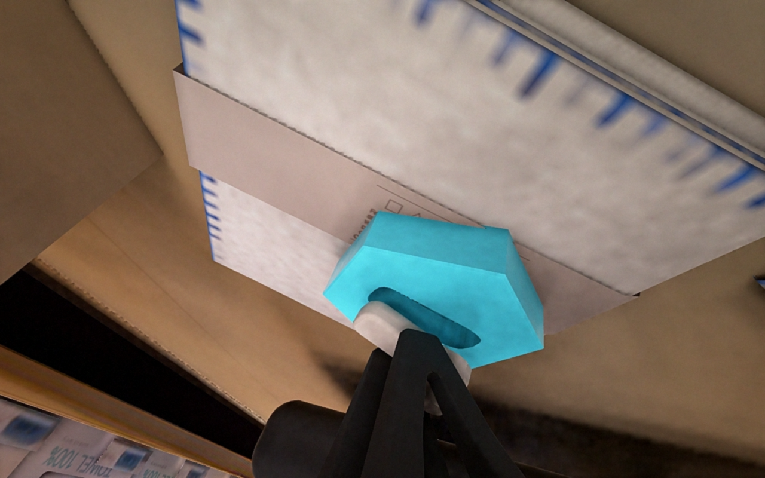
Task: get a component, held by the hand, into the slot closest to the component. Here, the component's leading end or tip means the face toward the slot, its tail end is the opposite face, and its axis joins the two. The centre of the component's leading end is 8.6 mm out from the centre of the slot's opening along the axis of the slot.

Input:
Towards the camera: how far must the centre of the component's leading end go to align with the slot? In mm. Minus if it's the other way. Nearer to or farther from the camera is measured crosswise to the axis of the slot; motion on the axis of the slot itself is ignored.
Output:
-1
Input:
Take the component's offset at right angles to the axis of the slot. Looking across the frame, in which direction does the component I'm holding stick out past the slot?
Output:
To the left.
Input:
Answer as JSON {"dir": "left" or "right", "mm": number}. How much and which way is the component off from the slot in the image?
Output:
{"dir": "left", "mm": 1}
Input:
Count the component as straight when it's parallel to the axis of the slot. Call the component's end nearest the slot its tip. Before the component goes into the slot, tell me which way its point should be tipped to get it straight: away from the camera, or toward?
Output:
Toward
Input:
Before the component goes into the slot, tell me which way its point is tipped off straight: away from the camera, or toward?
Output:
Away
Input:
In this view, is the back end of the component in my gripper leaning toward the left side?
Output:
Yes
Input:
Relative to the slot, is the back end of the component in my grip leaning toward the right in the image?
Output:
No
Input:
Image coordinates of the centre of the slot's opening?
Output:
(424,320)
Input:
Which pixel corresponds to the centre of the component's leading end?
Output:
(416,338)
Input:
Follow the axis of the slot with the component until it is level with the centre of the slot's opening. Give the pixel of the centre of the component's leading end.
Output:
(421,318)
